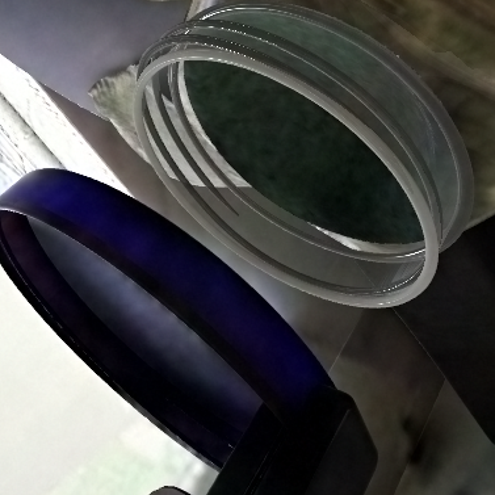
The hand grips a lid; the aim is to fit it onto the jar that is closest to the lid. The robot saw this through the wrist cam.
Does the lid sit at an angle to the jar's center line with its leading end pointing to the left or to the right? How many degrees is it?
1° right

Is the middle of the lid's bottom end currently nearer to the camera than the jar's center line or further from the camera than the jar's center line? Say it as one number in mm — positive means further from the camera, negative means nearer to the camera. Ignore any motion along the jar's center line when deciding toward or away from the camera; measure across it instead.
18.7

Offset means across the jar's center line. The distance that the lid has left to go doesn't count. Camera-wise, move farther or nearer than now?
Nearer

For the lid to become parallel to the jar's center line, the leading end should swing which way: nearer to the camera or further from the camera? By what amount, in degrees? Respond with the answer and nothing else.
0°

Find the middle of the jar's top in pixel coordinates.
[264, 192]

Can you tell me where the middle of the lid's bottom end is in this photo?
[170, 318]

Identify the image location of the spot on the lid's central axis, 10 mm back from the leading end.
[144, 351]

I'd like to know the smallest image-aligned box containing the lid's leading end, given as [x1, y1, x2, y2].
[22, 164, 357, 459]

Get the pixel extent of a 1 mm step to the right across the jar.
4.2

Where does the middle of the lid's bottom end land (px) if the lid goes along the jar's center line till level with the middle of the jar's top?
[244, 220]

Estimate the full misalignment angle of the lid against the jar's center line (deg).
1
